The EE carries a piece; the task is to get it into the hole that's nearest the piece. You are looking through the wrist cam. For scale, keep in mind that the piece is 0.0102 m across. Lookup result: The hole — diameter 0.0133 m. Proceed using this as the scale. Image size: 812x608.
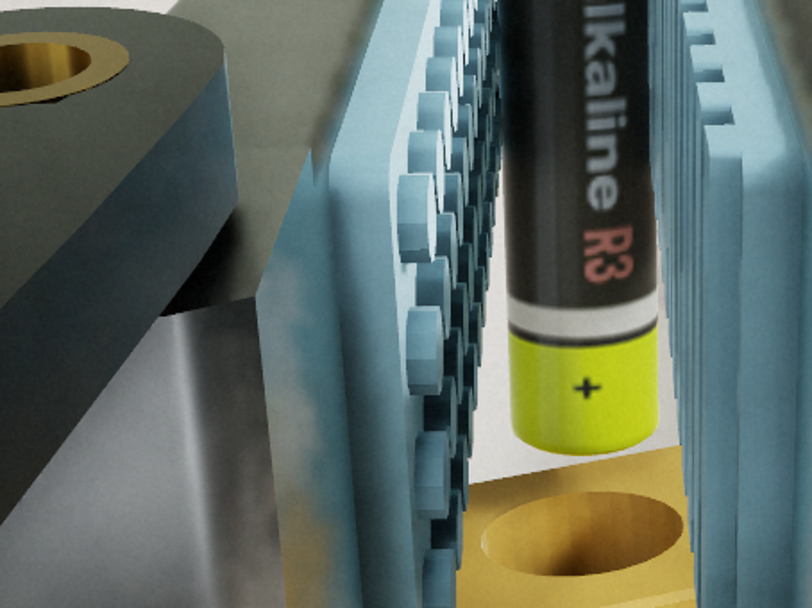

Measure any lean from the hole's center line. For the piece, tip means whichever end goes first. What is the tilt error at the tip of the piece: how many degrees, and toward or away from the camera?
3° away from the camera

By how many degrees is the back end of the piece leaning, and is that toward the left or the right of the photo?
3°, toward the right.

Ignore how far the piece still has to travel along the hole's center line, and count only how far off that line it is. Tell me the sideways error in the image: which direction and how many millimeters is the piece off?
Right, 0.7 mm

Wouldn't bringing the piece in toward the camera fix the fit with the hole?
Yes

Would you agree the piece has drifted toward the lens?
No

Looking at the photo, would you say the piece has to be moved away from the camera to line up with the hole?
No
